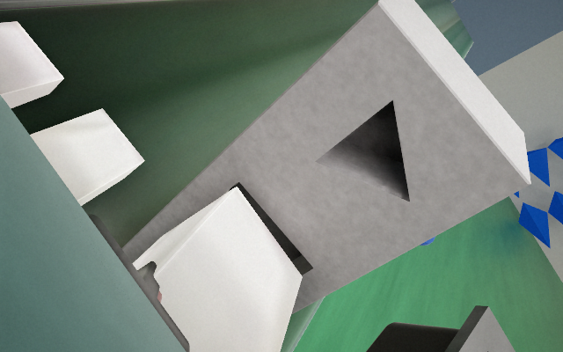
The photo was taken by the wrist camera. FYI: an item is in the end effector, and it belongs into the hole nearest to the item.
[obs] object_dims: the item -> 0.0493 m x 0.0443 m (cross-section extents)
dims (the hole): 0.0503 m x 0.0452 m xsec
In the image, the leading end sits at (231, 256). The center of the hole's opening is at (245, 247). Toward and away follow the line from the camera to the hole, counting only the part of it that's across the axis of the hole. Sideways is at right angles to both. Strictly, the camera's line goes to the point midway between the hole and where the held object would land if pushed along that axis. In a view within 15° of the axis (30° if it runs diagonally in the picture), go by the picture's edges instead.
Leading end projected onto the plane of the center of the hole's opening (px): (241, 244)
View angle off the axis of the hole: 43°
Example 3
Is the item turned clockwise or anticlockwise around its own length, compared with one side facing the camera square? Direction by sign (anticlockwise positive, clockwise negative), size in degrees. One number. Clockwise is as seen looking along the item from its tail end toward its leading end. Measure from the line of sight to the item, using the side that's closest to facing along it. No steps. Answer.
-23
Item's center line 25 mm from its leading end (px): (212, 284)
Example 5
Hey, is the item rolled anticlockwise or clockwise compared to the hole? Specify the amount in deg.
7° clockwise
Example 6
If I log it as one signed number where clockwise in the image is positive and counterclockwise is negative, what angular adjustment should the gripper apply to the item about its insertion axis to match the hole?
-7°
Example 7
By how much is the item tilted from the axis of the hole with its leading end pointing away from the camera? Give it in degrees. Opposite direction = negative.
14
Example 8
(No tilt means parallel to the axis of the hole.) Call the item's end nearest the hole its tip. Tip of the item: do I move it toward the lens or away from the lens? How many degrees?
Toward the lens, 14°
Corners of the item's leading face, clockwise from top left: (161, 236), (236, 186), (302, 277), (225, 319)
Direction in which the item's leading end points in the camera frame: [0.19, -0.28, 0.94]
